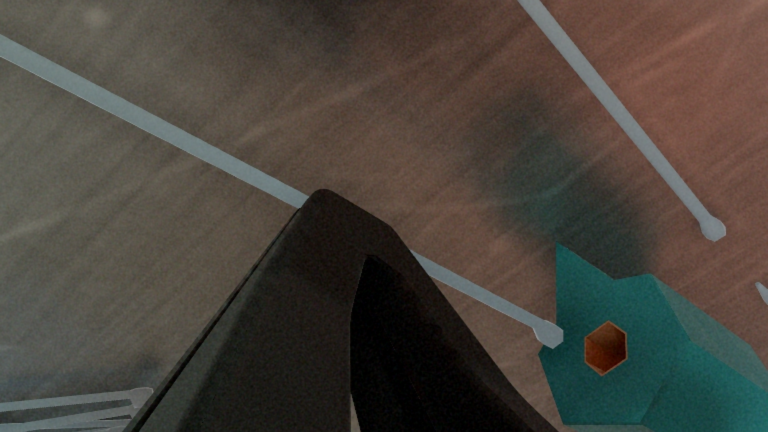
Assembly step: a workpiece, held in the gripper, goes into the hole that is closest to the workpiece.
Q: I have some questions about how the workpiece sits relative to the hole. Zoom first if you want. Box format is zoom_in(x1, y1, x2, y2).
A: zoom_in(410, 172, 670, 432)
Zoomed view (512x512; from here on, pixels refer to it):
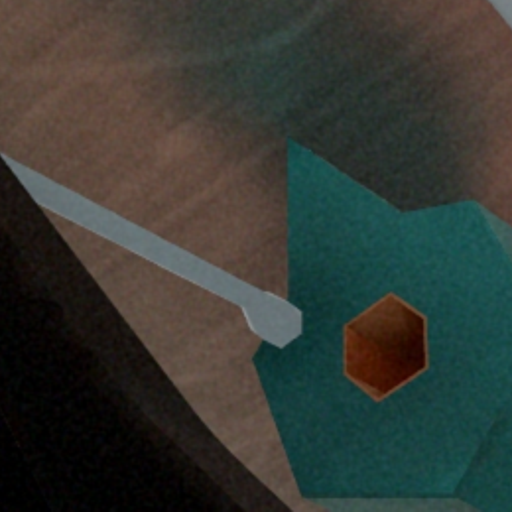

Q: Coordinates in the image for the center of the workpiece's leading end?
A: [291, 328]

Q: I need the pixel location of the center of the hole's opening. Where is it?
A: [384, 346]

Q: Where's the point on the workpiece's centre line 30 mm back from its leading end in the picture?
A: [78, 219]

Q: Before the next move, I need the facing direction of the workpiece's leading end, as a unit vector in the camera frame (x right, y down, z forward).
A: [0.75, 0.41, 0.52]

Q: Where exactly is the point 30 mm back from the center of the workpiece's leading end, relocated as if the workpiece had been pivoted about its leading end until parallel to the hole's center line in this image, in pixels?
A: [72, 202]

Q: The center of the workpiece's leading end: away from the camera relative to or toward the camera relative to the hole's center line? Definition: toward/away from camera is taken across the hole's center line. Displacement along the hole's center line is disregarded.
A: away

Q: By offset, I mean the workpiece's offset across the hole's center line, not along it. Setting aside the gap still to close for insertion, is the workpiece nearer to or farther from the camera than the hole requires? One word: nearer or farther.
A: farther

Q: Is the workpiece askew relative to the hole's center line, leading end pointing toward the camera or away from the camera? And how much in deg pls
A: away, 4°

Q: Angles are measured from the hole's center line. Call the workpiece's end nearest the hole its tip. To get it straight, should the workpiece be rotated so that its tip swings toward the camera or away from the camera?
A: Toward the camera
